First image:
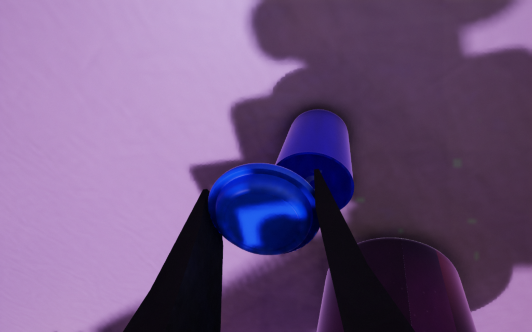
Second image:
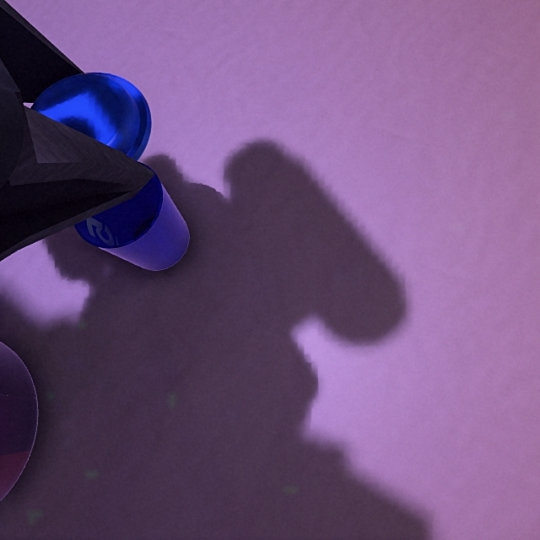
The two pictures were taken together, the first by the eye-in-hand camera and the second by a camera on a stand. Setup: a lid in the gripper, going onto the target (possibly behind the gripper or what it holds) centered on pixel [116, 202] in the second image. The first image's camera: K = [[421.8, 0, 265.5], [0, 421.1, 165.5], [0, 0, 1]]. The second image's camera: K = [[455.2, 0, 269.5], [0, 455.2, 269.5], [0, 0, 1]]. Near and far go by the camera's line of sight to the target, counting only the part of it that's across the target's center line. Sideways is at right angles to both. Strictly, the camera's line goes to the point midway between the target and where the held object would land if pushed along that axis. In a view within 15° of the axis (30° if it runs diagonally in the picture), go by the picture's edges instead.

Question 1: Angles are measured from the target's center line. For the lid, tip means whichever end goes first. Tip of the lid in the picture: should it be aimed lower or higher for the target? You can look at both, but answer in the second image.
higher
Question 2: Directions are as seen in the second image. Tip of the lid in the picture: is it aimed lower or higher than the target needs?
lower
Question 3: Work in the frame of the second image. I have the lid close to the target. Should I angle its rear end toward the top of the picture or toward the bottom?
Bottom
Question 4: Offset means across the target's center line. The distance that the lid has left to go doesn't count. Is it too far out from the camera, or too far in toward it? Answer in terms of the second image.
Too far out from the camera, 10.9 mm.
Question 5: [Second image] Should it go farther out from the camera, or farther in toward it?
Farther in toward the camera, 10.9 mm.
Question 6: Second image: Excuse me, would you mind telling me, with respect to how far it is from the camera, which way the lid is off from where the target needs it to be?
Too far from the camera
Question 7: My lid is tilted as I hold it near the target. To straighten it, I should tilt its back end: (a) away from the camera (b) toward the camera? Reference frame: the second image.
a
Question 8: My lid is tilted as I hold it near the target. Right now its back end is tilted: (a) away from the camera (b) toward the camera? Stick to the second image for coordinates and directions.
b
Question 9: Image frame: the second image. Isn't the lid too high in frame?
Yes
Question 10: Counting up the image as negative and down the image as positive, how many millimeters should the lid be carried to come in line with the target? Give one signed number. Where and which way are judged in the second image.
+9.2 mm
